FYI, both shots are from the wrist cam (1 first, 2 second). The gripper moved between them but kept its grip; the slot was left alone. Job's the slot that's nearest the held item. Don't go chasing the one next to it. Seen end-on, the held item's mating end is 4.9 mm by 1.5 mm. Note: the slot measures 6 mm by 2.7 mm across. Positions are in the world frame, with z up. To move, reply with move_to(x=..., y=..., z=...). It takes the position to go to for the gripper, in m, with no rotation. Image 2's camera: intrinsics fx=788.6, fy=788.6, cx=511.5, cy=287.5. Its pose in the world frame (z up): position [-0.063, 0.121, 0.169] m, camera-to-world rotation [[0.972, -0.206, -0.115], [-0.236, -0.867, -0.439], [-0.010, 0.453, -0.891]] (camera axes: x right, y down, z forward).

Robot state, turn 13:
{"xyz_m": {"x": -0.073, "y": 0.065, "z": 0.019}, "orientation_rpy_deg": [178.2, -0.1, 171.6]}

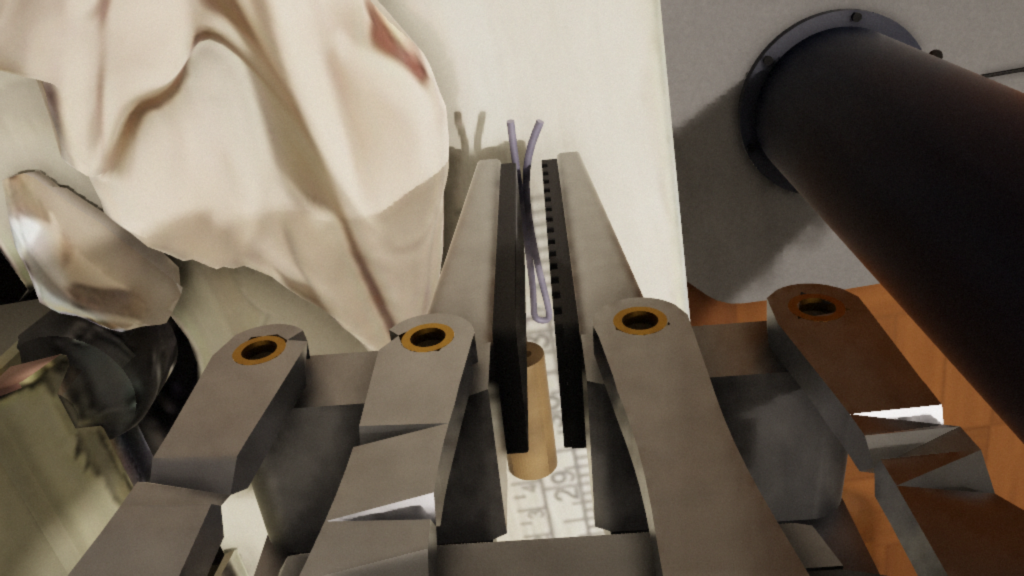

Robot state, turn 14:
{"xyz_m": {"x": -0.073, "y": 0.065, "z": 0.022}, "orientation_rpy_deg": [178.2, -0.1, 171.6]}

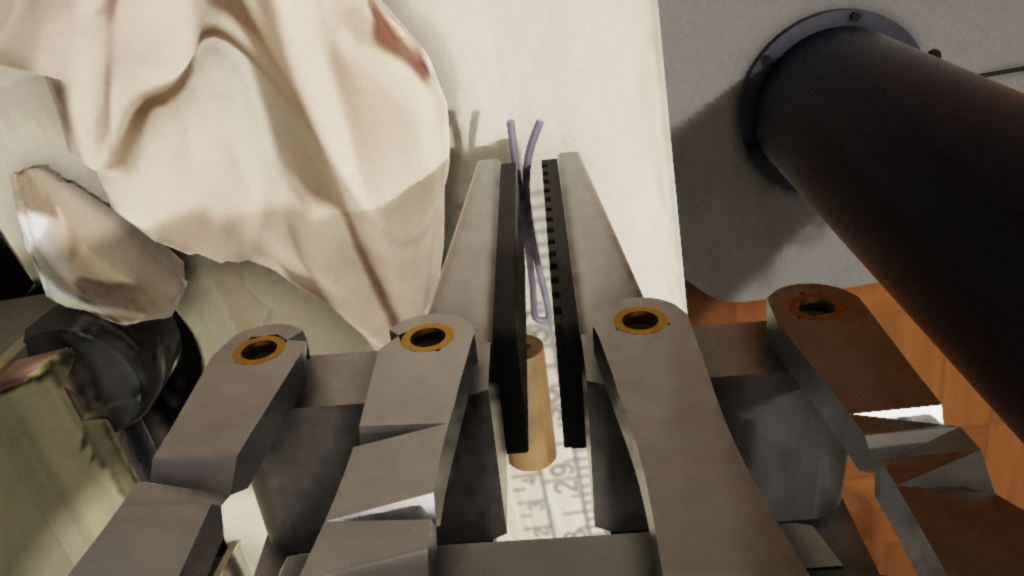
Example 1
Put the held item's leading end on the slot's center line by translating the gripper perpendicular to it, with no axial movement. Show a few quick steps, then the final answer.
Now at {"x": -0.073, "y": 0.065, "z": 0.022}
Move by {"x": -0.006, "y": 0.001, "z": 0.006}
x: -0.073 - 0.006 = -0.079
y: 0.065 + 0.001 = 0.066
z: 0.022 + 0.006 = 0.028
So: move_to(x=-0.079, y=0.066, z=0.028)

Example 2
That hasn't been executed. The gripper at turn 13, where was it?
{"x": -0.073, "y": 0.065, "z": 0.019}
